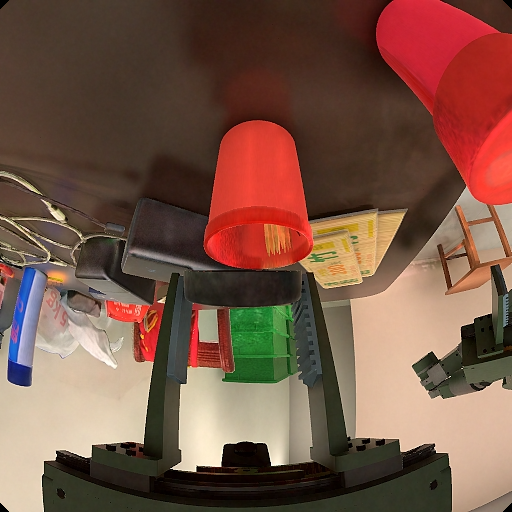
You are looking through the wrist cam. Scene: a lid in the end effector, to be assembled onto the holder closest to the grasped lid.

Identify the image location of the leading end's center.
(242, 270)
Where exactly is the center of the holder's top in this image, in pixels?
(258, 250)
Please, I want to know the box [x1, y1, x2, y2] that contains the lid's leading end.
[183, 270, 302, 271]
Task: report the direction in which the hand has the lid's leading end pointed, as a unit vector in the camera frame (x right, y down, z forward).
[0.00, -1.00, 0.05]
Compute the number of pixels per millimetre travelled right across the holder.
2.2
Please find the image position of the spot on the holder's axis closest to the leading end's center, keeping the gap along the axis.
(258, 270)
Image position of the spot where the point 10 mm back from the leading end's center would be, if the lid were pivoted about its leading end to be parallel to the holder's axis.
(242, 292)
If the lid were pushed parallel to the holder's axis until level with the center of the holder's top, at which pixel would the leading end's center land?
(243, 251)
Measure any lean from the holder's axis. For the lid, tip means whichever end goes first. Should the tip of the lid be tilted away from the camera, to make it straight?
Yes
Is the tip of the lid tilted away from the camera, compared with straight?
No
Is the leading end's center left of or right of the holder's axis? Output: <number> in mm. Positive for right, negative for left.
-7.1
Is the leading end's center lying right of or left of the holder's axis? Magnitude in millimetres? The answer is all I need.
Left, 7.1 mm
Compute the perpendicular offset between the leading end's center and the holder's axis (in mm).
7.2 mm
